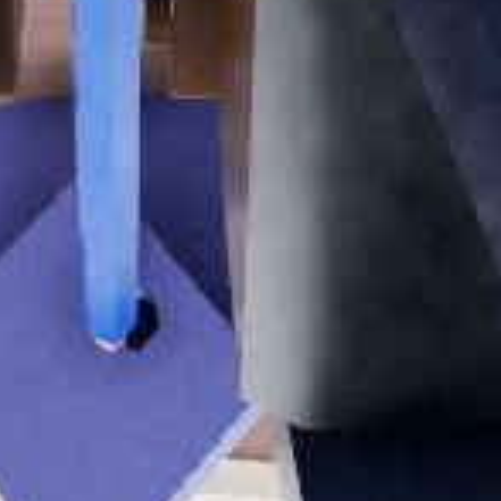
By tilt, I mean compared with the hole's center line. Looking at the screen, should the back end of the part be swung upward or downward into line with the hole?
downward
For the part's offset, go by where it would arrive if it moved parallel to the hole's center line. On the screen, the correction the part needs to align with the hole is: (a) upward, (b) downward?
(a) upward
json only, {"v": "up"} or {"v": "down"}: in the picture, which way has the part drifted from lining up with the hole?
{"v": "down"}
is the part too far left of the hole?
yes
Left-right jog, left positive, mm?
-3 mm
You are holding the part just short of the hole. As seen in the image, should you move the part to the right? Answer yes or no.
Yes
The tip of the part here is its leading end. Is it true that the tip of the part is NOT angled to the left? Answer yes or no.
no
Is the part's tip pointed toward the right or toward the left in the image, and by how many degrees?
Toward the left, 8°
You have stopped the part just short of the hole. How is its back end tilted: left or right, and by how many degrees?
Right, 8°
